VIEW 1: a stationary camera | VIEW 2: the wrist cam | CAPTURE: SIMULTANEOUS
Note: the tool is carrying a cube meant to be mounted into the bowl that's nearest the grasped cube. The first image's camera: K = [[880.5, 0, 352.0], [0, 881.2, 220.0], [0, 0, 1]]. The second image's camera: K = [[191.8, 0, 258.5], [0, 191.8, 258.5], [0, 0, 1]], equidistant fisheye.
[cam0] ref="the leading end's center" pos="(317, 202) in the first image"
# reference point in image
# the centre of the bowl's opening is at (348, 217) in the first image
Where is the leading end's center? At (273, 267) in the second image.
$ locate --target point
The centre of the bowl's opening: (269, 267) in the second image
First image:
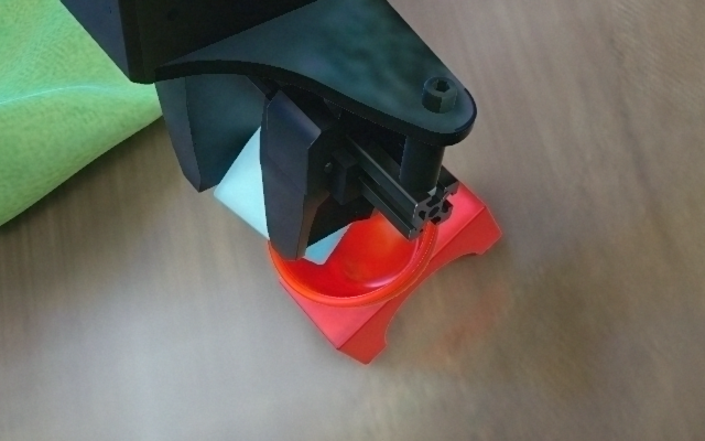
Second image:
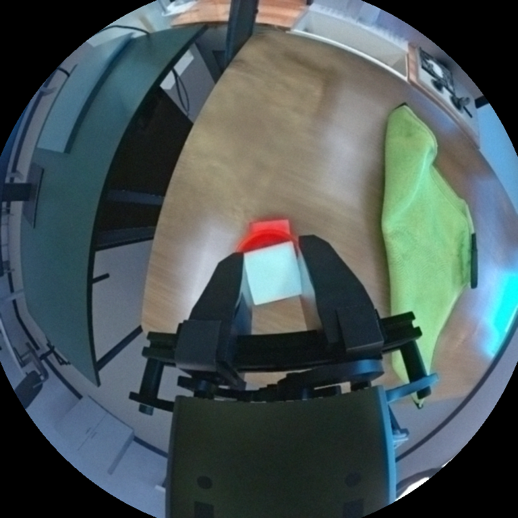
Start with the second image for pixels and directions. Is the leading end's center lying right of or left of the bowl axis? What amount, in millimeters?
right, 2.3 mm
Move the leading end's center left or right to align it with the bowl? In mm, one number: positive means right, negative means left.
-2.3
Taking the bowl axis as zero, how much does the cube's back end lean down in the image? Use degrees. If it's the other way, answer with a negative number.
-7
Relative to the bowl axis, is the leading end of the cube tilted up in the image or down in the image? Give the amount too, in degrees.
down, 7°
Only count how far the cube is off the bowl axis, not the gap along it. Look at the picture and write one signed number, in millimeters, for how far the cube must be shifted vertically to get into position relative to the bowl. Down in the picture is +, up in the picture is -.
+3.1 mm
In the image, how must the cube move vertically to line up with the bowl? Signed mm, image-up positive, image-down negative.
-3.1 mm
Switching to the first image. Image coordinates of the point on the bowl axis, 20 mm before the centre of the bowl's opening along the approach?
(321, 191)
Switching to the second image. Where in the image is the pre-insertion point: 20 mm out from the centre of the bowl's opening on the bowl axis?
(268, 276)
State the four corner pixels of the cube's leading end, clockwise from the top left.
(247, 252), (288, 241), (298, 283), (258, 293)
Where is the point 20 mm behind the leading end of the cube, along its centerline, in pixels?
(273, 273)
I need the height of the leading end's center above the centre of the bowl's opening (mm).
12.7 mm
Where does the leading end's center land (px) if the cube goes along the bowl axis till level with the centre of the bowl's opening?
(273, 262)
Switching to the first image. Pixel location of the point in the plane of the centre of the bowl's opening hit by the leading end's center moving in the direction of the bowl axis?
(335, 218)
